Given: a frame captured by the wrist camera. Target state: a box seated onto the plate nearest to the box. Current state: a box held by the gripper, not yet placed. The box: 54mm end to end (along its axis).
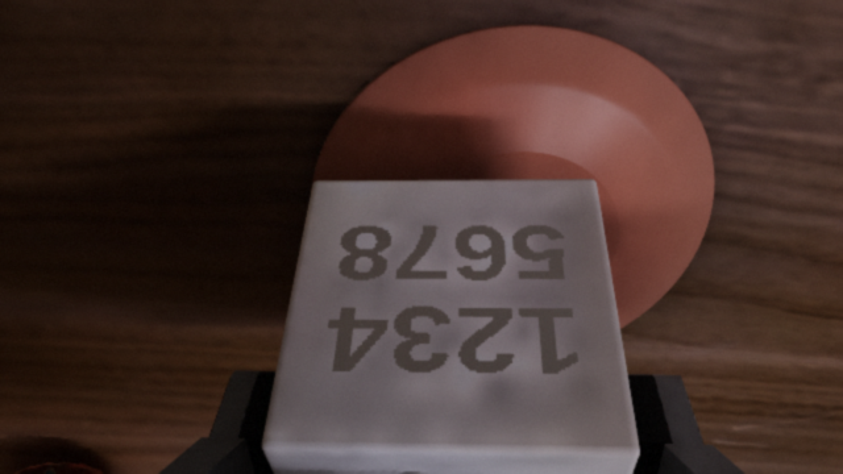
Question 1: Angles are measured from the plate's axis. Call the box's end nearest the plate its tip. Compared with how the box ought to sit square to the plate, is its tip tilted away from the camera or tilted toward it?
Toward it

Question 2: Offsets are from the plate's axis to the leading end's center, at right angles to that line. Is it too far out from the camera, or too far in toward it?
Too far in toward the camera, 10 mm.

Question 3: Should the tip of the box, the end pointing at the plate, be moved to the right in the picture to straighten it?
No

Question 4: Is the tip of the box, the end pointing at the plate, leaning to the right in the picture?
Yes

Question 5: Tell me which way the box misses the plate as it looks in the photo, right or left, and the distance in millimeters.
Left, 14 millimeters

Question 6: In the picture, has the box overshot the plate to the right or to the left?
It has overshot to the left.

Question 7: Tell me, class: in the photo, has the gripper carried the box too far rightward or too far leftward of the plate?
It has carried it too far leftward.
